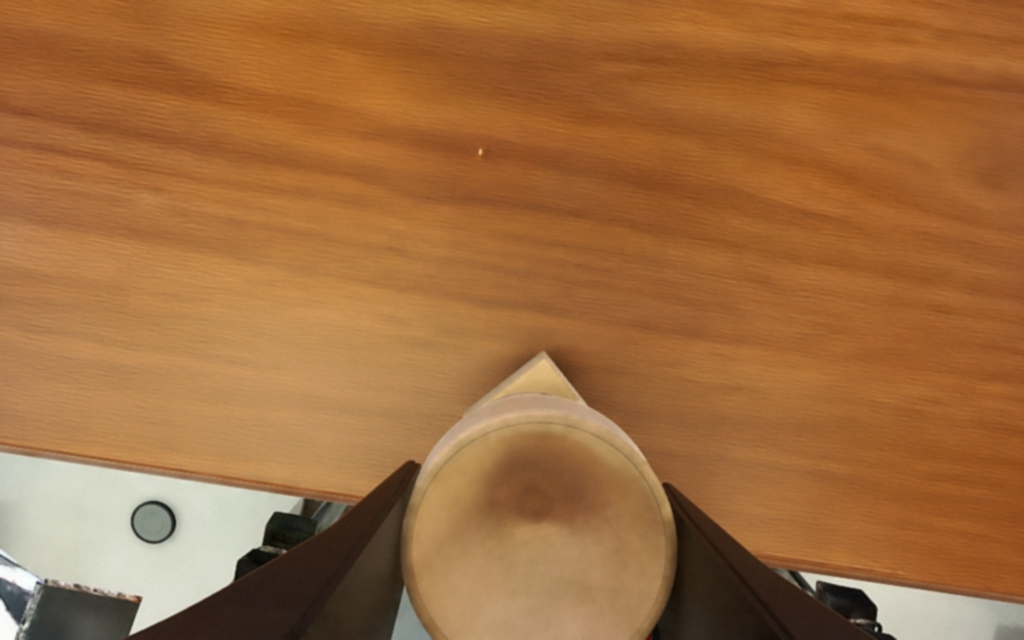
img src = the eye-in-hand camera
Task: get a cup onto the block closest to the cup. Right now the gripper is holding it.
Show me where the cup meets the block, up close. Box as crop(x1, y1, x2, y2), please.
crop(310, 200, 750, 640)
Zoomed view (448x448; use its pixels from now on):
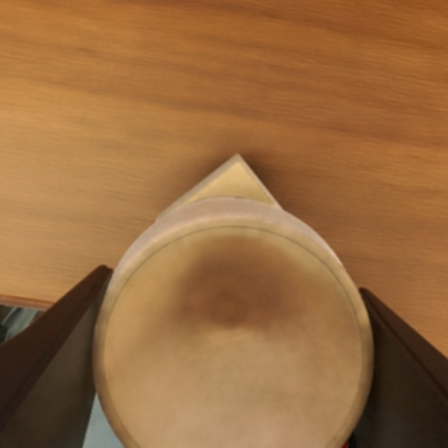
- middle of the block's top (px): (229, 237)
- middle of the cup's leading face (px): (224, 277)
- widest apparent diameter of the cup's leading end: 166 px
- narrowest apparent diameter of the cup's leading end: 164 px
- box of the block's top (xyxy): [150, 159, 308, 314]
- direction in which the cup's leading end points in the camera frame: [0.00, 0.00, 1.00]
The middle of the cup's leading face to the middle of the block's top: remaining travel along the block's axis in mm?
Can't tell exactly from nearly end-on: about 0 to 18 mm. A look from the side would settle it.
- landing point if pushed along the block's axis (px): (223, 269)
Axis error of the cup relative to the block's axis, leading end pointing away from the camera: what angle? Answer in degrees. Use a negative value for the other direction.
5
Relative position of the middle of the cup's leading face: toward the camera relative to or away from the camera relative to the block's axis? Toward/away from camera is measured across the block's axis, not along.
away
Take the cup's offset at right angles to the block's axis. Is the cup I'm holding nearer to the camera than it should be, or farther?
It's farther than it should be.
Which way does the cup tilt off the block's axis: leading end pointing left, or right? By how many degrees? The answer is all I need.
left, 1°
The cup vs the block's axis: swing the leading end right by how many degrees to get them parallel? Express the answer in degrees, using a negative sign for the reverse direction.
1
